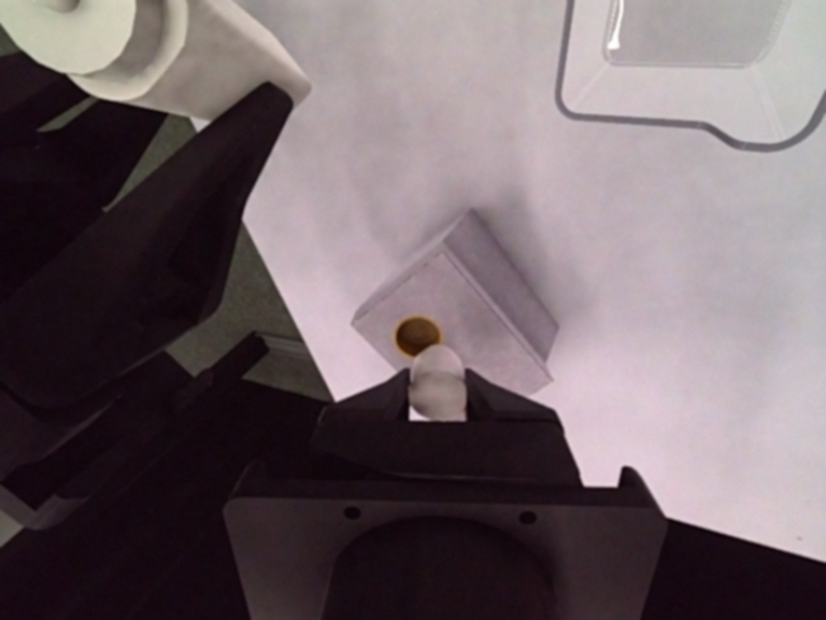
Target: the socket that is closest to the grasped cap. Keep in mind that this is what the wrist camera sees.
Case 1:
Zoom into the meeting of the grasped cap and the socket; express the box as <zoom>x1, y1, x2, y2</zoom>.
<zoom>360, 300, 520, 460</zoom>
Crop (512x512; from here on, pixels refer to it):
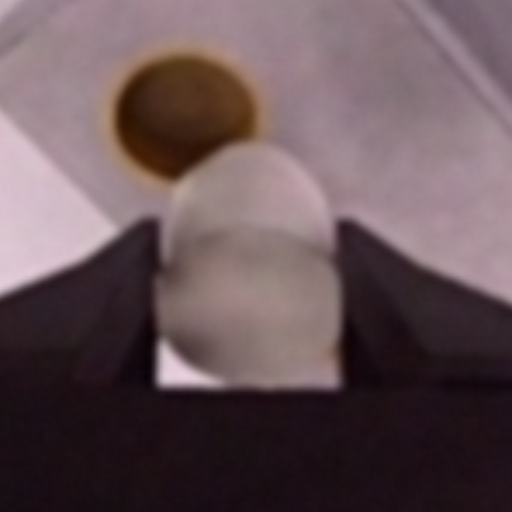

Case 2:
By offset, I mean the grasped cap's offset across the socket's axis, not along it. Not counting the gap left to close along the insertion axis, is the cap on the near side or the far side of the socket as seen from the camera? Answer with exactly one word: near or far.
far

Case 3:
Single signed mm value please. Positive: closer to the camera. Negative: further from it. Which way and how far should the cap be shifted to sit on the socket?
3
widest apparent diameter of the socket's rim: 144 px
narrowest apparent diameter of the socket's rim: 127 px
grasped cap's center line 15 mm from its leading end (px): (249, 264)
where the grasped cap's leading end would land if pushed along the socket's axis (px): (248, 138)
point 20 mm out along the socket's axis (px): (180, 178)
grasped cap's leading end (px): (248, 211)
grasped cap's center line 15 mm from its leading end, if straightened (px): (249, 265)
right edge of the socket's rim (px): (257, 123)
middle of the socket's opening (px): (184, 120)
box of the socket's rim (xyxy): [113, 55, 256, 182]
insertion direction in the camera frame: [0.05, -0.40, 0.91]
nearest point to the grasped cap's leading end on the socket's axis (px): (178, 192)

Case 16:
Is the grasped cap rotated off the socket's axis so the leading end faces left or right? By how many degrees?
0°
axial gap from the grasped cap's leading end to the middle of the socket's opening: 24 mm

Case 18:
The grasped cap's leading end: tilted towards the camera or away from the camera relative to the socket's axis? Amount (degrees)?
1° away
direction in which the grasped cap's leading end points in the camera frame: [0.05, -0.39, 0.92]
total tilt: 1°
